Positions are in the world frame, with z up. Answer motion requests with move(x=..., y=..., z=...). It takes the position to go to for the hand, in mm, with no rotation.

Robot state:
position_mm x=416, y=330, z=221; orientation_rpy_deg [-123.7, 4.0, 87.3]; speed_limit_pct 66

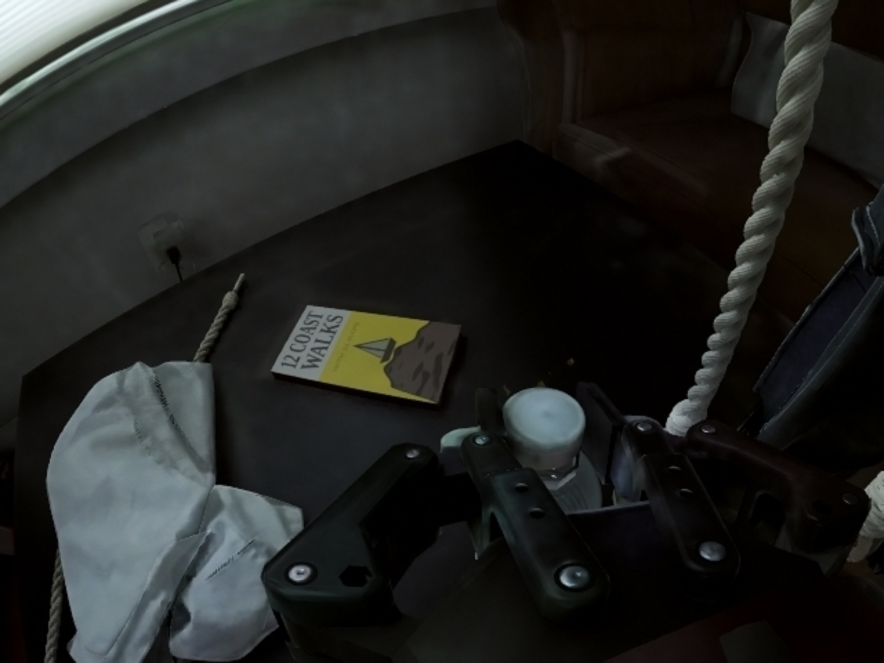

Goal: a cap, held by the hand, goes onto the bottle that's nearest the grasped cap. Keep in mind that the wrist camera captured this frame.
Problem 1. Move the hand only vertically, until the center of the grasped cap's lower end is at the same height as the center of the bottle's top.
move(x=416, y=330, z=217)
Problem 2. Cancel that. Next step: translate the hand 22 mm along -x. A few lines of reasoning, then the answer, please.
Now at x=416, y=330, z=221
Move by x=-22, y=0, z=0
x: 416 - 22 = 394
y: 330 + 0 = 330
z: 221 + 0 = 221
So: move(x=394, y=330, z=221)
